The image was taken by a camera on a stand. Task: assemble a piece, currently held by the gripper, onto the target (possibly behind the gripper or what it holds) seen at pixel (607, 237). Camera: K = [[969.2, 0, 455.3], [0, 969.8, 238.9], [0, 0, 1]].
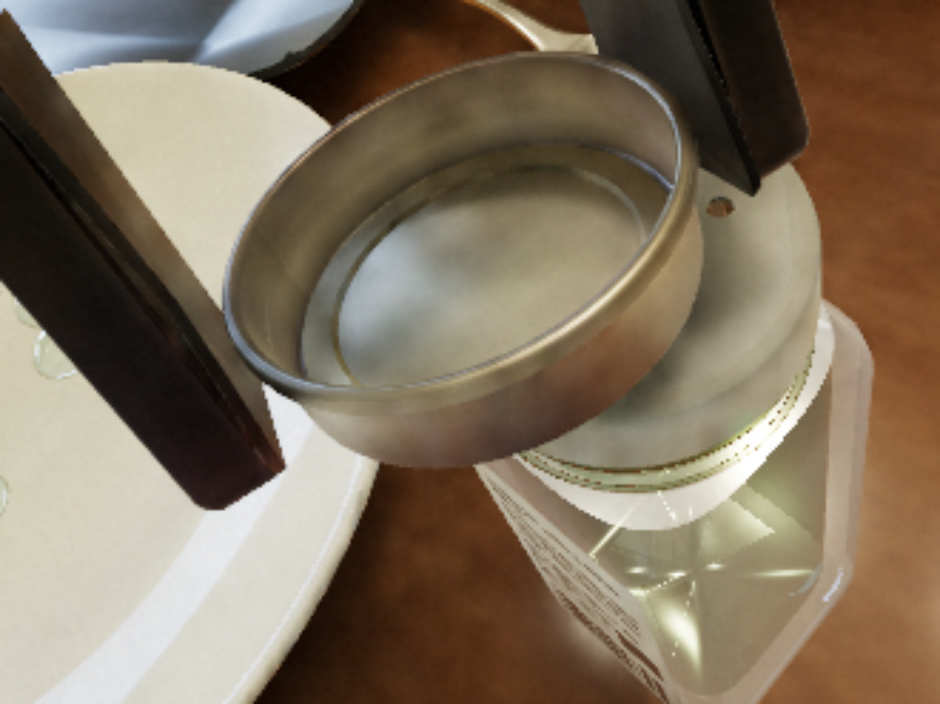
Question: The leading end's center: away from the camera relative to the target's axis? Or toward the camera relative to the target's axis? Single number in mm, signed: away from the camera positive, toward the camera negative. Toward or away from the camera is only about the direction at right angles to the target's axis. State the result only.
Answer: -5.3
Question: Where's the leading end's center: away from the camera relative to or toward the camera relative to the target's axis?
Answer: Toward
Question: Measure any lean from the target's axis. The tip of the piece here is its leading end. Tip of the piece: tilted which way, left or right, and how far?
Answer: 3° to the right
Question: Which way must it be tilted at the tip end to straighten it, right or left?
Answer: left
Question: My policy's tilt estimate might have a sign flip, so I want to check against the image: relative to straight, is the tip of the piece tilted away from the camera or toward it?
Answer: The tip is tilted toward the camera.
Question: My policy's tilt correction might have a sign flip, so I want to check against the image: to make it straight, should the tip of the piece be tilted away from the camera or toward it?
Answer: The tip should be tilted away from the camera.
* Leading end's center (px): [487, 286]
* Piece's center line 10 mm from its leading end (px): [448, 209]
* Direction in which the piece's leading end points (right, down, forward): [0.36, 0.71, 0.61]
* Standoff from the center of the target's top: 5.8 mm
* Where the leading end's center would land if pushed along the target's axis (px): [502, 319]
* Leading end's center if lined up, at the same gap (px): [598, 201]
